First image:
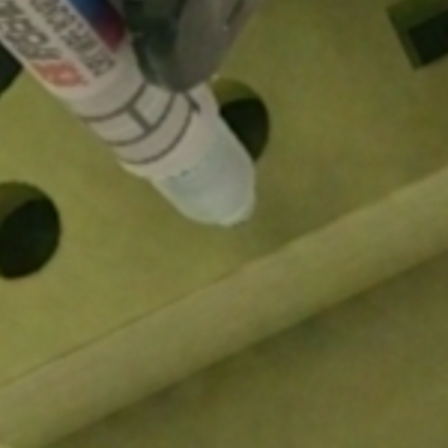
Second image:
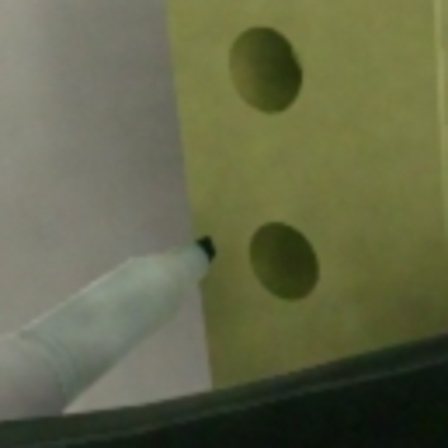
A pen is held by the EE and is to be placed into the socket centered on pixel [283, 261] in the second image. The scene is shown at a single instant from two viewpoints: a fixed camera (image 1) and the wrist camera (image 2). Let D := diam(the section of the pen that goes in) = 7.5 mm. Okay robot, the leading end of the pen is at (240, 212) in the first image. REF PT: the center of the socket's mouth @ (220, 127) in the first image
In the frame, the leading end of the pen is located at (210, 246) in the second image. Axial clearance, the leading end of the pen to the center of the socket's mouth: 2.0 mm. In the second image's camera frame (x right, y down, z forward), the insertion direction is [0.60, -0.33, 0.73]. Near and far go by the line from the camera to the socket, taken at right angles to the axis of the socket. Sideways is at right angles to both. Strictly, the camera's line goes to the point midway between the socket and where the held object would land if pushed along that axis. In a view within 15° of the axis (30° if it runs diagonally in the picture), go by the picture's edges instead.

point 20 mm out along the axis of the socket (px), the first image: (175, 93)
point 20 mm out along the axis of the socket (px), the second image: (170, 331)
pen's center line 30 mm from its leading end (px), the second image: (45, 366)
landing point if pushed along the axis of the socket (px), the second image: (221, 240)
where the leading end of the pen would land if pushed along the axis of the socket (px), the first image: (244, 215)
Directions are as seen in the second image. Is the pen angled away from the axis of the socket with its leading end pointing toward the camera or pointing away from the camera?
away
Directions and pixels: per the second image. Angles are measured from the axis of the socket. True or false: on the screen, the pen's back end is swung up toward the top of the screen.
False
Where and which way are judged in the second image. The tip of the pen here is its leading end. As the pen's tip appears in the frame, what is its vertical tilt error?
Tip tilted up
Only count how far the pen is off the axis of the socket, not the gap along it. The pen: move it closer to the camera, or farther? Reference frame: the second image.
Closer
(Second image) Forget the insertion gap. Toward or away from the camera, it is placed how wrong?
Too far away from the camera
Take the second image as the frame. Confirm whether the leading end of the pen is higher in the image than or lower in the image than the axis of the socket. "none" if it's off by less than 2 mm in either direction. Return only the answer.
higher
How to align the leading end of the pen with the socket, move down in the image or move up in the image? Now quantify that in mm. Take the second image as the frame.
down, 5.6 mm
